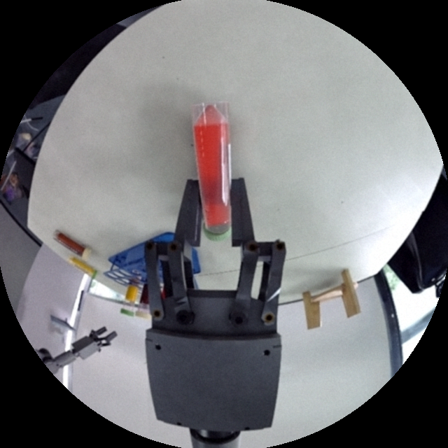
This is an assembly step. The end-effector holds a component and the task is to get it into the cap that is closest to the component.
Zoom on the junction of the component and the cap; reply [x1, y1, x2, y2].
[130, 90, 290, 250]
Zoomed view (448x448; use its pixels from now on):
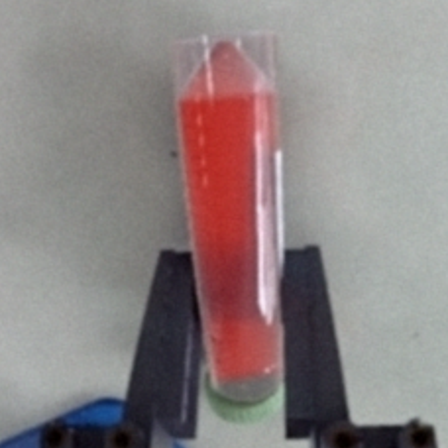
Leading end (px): (247, 376)
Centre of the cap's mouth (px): (243, 377)
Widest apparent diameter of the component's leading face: 73 px
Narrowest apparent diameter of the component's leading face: 48 px
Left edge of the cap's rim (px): (210, 384)
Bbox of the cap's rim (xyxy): [210, 354, 276, 402]
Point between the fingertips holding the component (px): (241, 272)
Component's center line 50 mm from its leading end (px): (237, 254)
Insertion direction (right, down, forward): [0.11, 0.68, 0.72]
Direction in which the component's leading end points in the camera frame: [0.04, 0.75, 0.66]
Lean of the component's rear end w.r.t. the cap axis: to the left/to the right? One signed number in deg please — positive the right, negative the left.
+5
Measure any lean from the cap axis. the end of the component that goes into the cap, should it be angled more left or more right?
right
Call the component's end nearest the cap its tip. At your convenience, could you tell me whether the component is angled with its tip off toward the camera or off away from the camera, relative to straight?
Toward
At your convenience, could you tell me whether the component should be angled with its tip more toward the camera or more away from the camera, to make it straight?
Away
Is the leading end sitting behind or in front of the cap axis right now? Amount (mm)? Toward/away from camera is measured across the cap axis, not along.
In front, 14.9 mm
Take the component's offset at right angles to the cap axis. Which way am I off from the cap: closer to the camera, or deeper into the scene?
Closer to the camera.
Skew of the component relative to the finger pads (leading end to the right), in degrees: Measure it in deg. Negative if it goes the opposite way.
0
